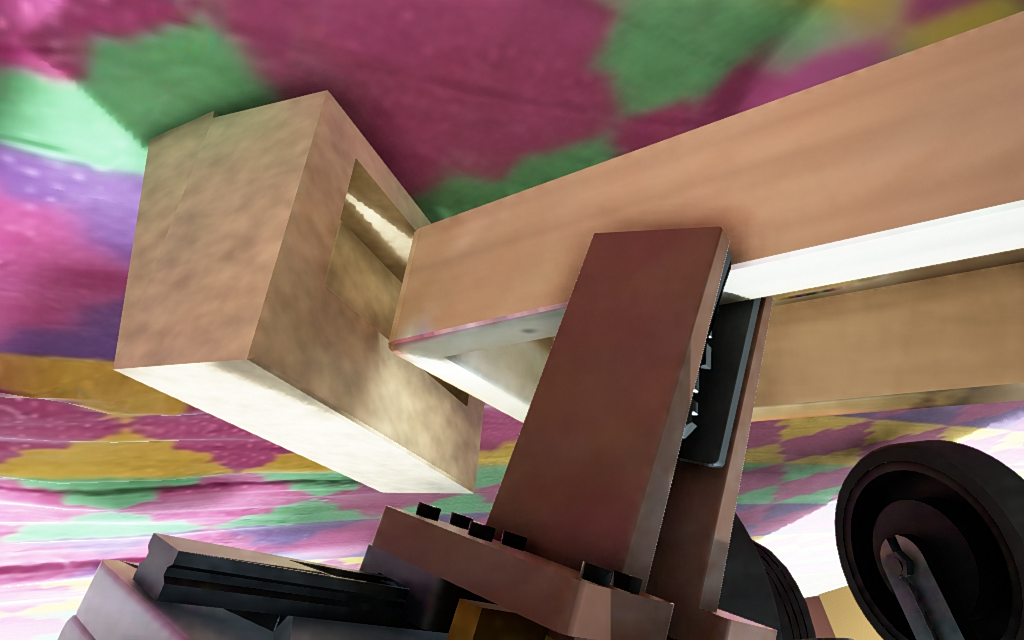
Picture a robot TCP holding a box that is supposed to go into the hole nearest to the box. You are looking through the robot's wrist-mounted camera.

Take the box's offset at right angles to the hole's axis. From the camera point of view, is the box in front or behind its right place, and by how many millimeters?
Behind, 17 mm
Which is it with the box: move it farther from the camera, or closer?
Move it closer to the camera, 17 mm.
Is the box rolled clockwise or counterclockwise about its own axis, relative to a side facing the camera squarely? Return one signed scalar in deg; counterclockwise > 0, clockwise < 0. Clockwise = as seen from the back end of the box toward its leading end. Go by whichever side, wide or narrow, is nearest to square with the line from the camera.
-30
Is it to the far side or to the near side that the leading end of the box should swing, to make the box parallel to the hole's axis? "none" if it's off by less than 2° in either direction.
near side
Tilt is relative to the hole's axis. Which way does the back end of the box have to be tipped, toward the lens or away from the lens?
Away from the lens
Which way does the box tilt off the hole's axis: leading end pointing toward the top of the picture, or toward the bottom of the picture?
down
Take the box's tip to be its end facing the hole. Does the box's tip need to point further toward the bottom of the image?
No
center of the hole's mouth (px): (419, 299)
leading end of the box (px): (484, 345)
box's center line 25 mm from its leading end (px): (549, 333)
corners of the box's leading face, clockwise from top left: (410, 237), (556, 342), (546, 436), (384, 349)
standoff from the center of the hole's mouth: 13 mm
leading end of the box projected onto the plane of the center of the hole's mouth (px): (448, 348)
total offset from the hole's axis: 24 mm
